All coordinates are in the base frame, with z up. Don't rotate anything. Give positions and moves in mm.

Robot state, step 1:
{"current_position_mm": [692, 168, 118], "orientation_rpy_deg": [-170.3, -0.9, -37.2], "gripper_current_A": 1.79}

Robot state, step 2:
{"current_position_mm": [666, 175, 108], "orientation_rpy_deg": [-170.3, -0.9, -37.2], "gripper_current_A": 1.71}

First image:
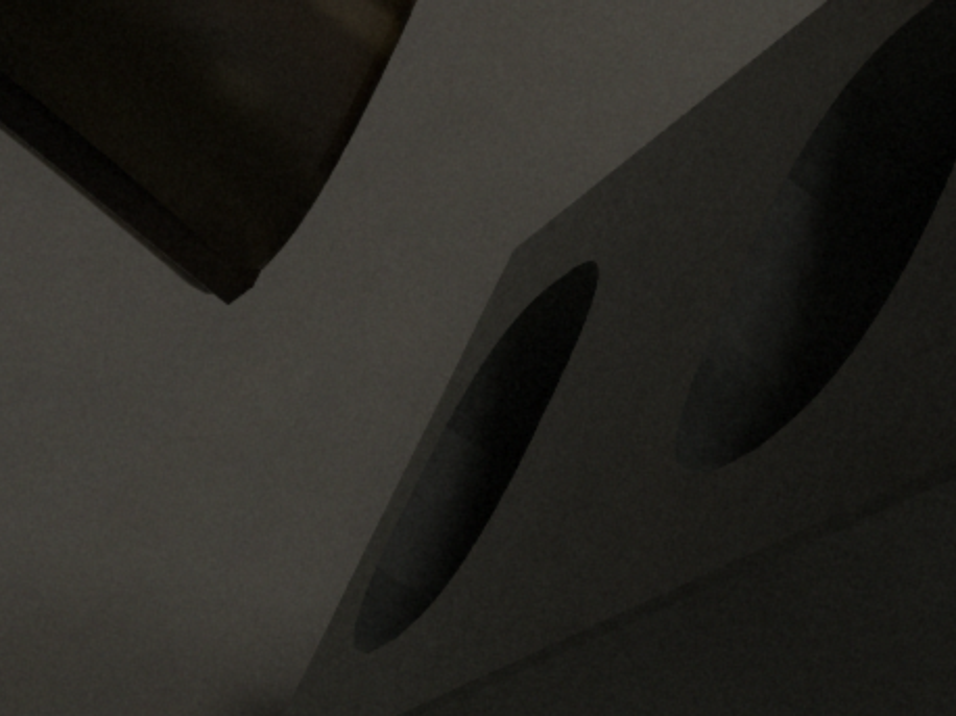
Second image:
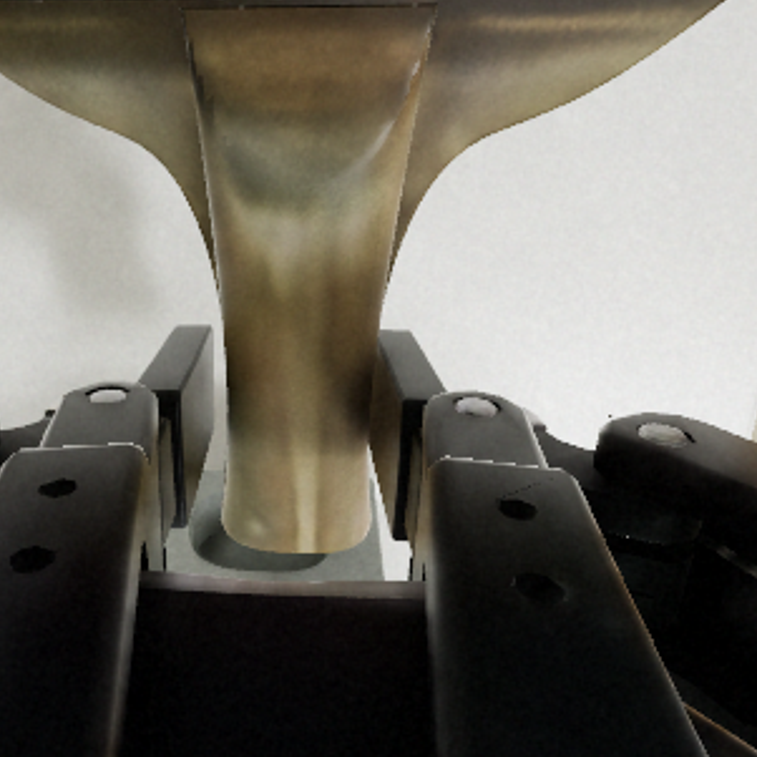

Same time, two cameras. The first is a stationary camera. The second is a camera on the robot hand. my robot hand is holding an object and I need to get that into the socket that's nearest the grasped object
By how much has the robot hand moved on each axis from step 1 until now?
[-26, 7, -10]
